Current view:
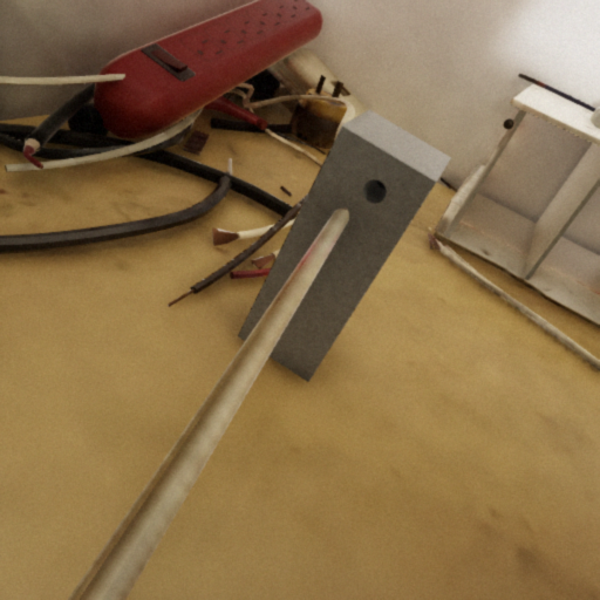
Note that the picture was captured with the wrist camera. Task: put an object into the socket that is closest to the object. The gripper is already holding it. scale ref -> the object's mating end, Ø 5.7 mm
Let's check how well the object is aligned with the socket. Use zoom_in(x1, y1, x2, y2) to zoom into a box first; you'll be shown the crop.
zoom_in(300, 140, 420, 260)
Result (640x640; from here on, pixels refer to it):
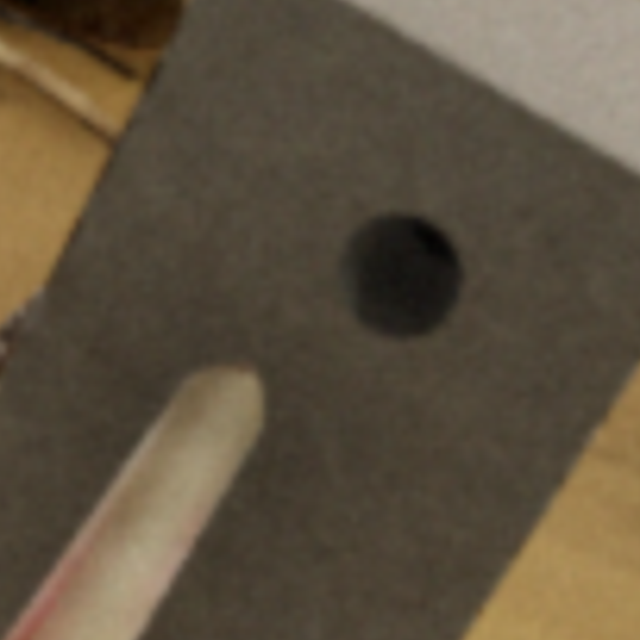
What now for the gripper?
Swing the object's back end 6° left, pivoting on its leading end. Move the object 8 mm right and 5 mm toward the top of the picture. Then slide it straight in.
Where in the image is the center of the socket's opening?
[398, 277]
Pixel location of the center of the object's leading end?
[243, 374]
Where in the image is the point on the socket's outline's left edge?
[335, 271]
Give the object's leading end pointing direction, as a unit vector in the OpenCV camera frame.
[0.26, -0.44, 0.86]
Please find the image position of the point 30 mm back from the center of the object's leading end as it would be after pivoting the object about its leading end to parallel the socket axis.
[92, 525]
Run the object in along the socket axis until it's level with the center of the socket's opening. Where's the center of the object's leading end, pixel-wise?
[276, 340]
